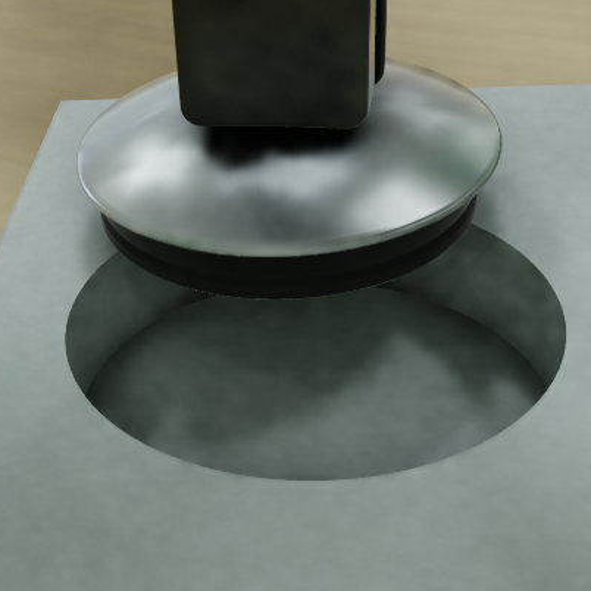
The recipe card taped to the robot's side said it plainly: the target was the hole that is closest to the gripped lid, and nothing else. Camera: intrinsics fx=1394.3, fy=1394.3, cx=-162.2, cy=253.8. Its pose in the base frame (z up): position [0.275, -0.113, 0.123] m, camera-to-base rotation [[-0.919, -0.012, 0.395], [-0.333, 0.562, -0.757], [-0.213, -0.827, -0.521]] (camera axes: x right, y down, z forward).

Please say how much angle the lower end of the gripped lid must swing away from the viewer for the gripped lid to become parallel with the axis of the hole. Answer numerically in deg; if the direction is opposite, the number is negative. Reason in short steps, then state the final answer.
If it were straight, the gripped lid would be seen about 58° from end-on
It's seen about 59° from end-on
Its top leans 59 - 58 = 1° away from the viewer, so its lower end points toward the viewer
=> +1

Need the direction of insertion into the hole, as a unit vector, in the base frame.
[0.00, 0.00, -1.00]

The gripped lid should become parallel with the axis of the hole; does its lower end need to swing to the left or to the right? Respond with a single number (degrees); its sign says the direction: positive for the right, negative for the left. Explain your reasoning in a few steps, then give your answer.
Lower end at (281, 197)
10 mm back along its center line: (278, 129)
If it were straight, that would be at (277, 130)
The difference has a component of 1.0 px to the right
At about 8.39 px/mm, that's 1.0 / 8.39 = 0.1 mm
Its top leans asin(0.1 / 10) = 1° that way, so its lower end points to the left
=> +1

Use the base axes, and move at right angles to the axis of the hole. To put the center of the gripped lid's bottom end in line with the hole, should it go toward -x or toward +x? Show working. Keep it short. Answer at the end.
Move to the right ≈ 1.6 mm, along [-0.99, -0.11, 0.00]
Move away from the viewer ≈ -24.1 mm, along [0.11, -0.99, 0.00]
x: 1.6 × -0.99 + -24.1 × 0.11 = -4.2 mm
=> -x

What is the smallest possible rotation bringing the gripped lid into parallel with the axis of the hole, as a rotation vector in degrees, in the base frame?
[-1, 1, 0]

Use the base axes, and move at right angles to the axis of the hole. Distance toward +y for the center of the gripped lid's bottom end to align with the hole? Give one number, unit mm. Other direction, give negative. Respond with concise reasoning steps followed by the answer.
Move to the right ≈ 1.6 mm, along [-0.99, -0.11, 0.00]
Move away from the viewer ≈ -24.1 mm, along [0.11, -0.99, 0.00]
y: 1.6 × -0.11 + -24.1 × -0.99 = 23.7 mm
=> +23.7

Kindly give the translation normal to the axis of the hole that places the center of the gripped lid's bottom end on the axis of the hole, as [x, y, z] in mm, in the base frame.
[-4.3, 23.8, 0.0]

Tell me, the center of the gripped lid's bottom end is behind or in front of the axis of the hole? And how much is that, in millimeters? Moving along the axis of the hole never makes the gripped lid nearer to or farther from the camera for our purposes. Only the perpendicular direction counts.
24.1 mm behind
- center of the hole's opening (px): (301, 318)
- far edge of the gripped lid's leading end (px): (277, 113)
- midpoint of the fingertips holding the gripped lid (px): (286, 89)
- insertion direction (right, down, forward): [0.21, 0.83, 0.52]
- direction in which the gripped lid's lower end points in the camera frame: [0.20, 0.83, 0.52]
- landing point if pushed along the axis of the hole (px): (281, 207)
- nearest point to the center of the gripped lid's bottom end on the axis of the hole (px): (300, 308)
